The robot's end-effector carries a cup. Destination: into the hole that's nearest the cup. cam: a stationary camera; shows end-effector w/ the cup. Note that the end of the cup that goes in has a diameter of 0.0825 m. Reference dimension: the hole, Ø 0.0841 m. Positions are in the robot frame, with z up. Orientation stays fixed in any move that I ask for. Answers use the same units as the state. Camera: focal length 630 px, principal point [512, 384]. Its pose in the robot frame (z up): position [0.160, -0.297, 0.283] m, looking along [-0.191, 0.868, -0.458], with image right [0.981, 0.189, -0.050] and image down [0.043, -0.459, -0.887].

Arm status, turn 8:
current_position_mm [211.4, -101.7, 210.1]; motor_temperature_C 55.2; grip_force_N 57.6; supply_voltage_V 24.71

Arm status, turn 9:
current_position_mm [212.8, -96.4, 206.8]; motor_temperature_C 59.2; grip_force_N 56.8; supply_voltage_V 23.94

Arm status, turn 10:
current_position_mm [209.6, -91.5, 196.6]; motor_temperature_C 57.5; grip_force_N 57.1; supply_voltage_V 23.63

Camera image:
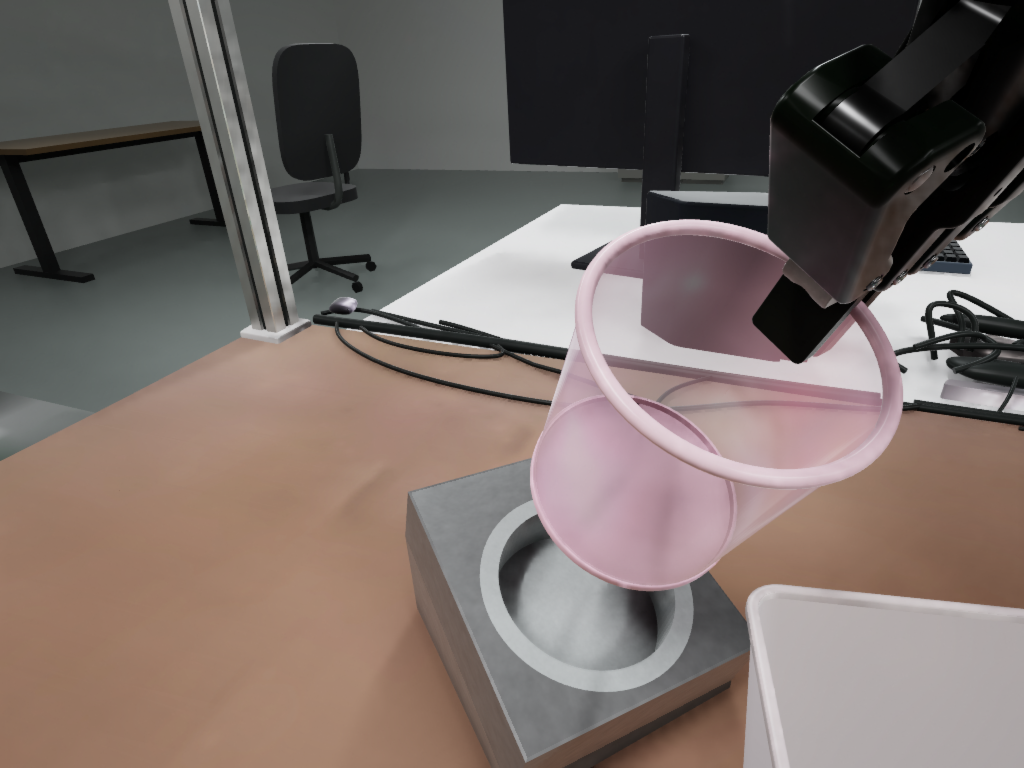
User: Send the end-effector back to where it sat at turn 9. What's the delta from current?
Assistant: [3.2, -4.9, 10.2]
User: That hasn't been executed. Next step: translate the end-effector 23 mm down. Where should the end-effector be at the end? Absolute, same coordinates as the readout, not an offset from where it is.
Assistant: [209.6, -91.5, 173.6]
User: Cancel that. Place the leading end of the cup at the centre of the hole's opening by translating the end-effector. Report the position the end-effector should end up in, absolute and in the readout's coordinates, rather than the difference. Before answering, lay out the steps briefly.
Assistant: Now at [209.6, -91.5, 196.6]
Move by [-18.7, 14.6, -66.8]
x: 209.6 - 18.7 = 190.9
y: -91.5 + 14.6 = -76.9
z: 196.6 - 66.8 = 129.8
So: [190.9, -76.9, 129.8]
